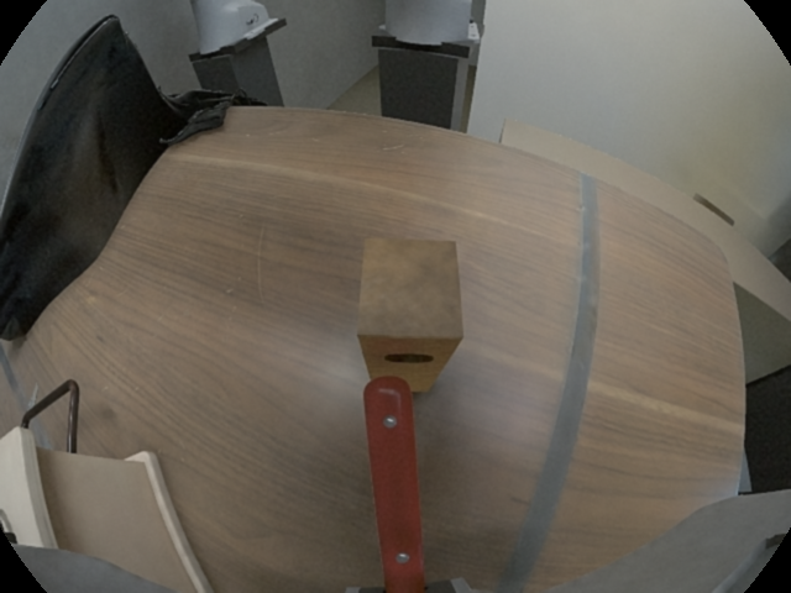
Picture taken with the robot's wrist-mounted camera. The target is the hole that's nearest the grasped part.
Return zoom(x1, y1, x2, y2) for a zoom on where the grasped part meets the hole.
zoom(250, 310, 490, 550)
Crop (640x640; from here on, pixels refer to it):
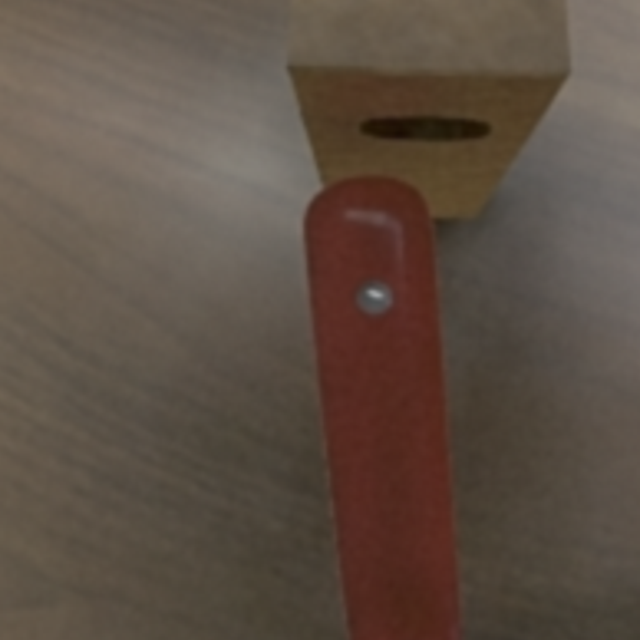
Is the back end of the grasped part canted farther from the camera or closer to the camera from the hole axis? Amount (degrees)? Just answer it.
1 deg farther
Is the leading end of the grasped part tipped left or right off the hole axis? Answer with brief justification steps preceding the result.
Leading end at x=364, y=177
50 mm back along its center line: x=394, y=544
If it were straight, that would be at x=353, y=547
The difference has a component of 40.8 px right
At about 7.92 px/mm, that's 40.8 / 7.92 = 5.2 mm
Its back end leans asin(5.2 / 50) = 6° that way, so its leading end points left
So: left
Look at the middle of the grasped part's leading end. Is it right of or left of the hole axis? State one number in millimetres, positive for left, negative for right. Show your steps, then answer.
Leading end at x=364, y=177, hole at x=425, y=129
Gap along the axis ≈ 6.6 mm
Pushed straight in, it lands at x=365, y=130
Its miss has a component of 59.5 px left
Scale that way ≈ 7.35 px/mm
Offset = 59.5 / 7.35 = 8.1 mm
So: 8.1
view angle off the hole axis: 74 deg
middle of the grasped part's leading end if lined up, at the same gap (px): x=424, y=176
